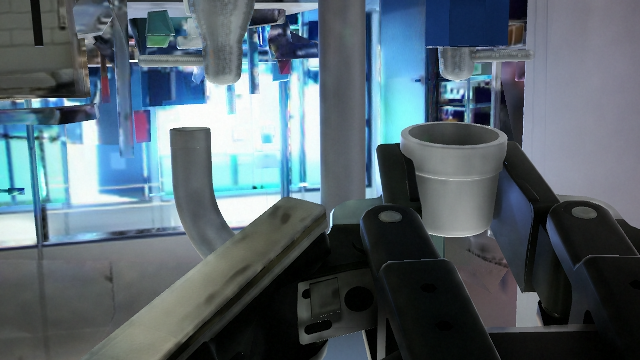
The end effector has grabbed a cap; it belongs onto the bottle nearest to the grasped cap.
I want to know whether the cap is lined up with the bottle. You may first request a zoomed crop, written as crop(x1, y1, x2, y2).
crop(310, 0, 600, 290)
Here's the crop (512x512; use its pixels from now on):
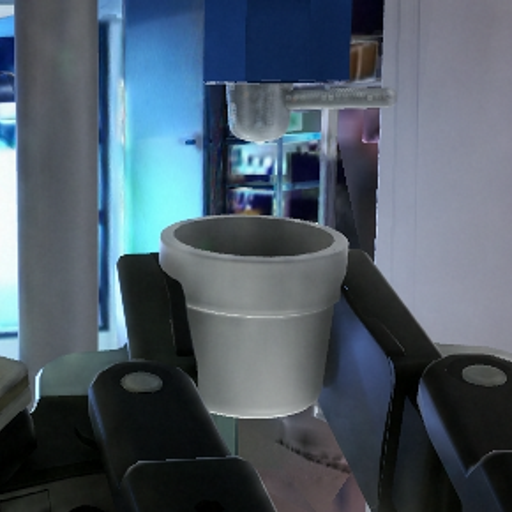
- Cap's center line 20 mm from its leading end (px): (244, 371)
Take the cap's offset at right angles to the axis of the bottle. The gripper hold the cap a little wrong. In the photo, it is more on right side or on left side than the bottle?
Left side
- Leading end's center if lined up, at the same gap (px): (271, 234)
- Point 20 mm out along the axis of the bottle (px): (271, 230)
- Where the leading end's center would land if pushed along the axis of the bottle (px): (255, 83)
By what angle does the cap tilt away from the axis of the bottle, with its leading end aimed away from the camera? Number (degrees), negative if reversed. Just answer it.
-9
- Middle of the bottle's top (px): (275, 83)
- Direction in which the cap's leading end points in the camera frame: [-0.01, -0.95, -0.32]
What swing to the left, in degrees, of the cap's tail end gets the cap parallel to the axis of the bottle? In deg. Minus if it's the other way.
-2
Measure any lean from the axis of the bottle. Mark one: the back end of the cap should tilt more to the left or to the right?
right
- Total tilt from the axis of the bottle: 9 deg
